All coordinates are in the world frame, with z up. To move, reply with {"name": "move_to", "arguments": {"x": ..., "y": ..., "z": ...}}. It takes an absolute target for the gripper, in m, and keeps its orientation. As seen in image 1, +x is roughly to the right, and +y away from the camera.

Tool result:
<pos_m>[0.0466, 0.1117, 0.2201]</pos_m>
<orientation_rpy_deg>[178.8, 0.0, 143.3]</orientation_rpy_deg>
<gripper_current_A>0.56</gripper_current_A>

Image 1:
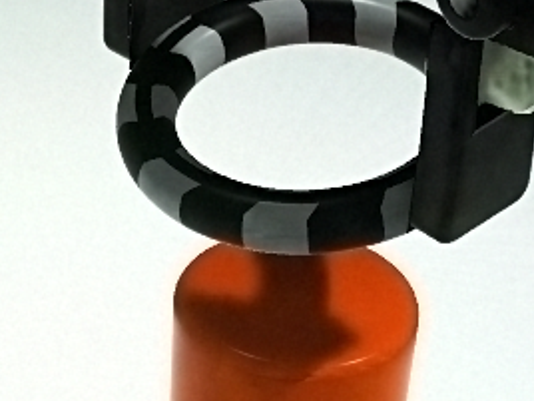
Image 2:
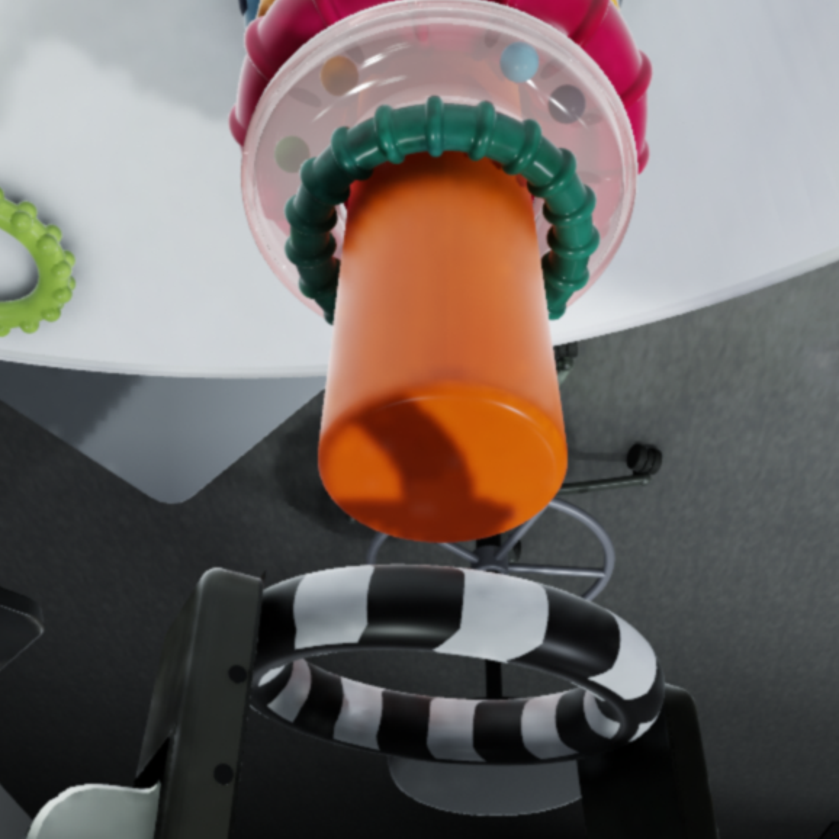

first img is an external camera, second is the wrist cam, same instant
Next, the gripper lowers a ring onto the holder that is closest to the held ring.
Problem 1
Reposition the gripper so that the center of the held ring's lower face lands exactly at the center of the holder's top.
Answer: {"name": "move_to", "arguments": {"x": 0.0468, "y": 0.1110, "z": 0.1907}}
